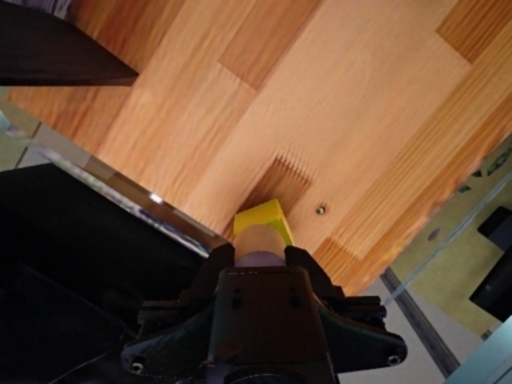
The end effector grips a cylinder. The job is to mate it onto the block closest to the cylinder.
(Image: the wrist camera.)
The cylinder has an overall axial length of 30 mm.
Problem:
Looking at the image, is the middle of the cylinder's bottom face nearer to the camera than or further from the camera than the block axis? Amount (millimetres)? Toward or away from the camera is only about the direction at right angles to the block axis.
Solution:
Nearer, 2 mm

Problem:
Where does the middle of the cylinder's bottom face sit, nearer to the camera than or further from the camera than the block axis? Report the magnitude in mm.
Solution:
Nearer, 2 mm

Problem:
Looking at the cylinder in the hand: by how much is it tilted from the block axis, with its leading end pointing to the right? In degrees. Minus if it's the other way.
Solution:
1

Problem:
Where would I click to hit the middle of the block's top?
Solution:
[265, 245]

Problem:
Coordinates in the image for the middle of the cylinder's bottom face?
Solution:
[258, 246]

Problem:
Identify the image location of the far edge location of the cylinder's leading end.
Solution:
[260, 269]

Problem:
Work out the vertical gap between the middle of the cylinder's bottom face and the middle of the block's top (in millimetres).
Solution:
6 mm

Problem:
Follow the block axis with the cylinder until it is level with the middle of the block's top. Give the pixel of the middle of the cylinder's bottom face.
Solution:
[258, 242]

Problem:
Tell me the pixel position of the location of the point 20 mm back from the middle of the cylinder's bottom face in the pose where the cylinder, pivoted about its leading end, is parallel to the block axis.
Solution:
[260, 265]

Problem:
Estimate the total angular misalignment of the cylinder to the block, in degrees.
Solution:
2°

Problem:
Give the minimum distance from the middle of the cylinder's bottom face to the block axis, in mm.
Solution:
4 mm
